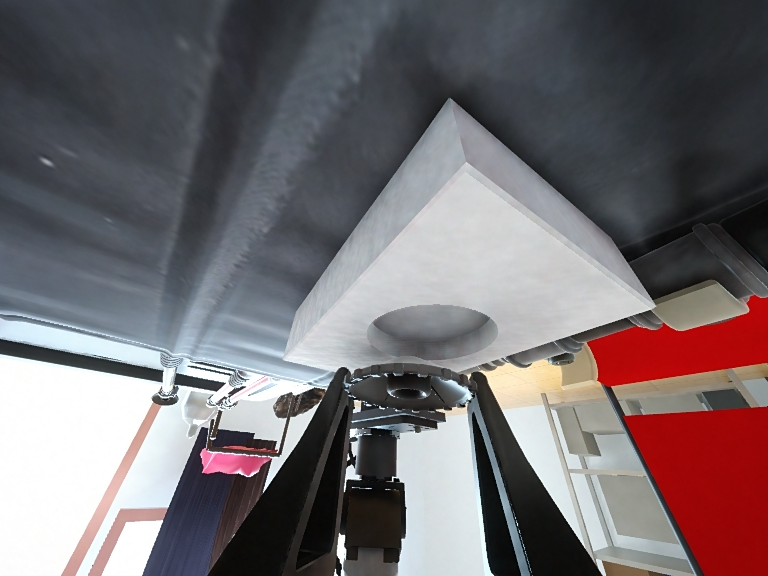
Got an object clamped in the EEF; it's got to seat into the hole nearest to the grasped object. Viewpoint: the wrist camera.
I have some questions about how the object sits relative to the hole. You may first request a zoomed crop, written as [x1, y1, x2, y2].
[290, 210, 550, 470]
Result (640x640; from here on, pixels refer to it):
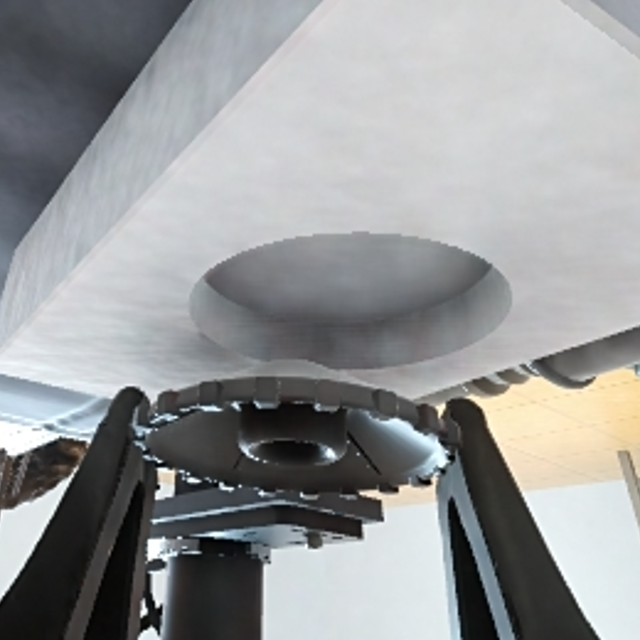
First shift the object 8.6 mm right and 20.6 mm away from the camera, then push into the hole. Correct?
Not yet. That move goes the wrong way. Swing the object's back end 2° away from the camera, pivoting on its leading end. Shift the object 8.6 mm right and 20.6 mm toward the camera. Then push it straight in.
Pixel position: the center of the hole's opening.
(344, 315)
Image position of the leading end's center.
(293, 371)
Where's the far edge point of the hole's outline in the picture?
(341, 370)
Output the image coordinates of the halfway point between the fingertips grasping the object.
(292, 406)
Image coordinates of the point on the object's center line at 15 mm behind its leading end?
(291, 459)
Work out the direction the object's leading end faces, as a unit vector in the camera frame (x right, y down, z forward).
[0.07, -0.79, 0.61]
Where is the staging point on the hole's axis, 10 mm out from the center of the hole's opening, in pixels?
(348, 380)
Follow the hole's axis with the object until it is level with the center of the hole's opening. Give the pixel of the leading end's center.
(293, 364)
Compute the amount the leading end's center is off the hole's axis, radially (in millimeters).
22.3 mm
